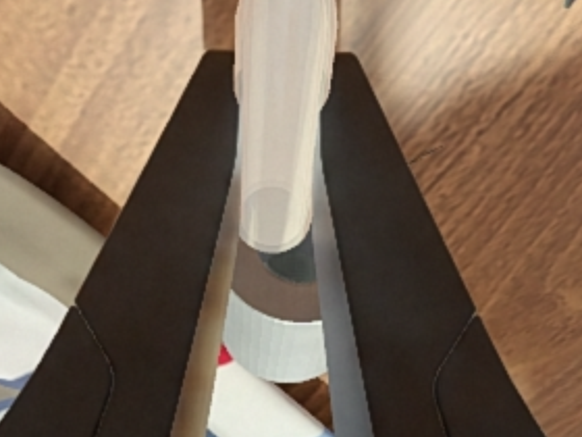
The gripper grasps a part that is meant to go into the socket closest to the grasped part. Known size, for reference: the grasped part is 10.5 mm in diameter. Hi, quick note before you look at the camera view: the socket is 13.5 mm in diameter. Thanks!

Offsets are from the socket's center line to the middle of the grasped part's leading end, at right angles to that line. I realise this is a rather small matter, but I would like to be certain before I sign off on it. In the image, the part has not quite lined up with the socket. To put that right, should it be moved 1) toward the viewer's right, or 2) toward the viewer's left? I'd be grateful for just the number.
1
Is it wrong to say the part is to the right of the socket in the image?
Yes
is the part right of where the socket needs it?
no
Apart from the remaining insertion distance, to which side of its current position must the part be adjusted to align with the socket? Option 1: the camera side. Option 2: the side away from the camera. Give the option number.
2
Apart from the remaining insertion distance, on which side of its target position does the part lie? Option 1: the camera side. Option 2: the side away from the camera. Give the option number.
1
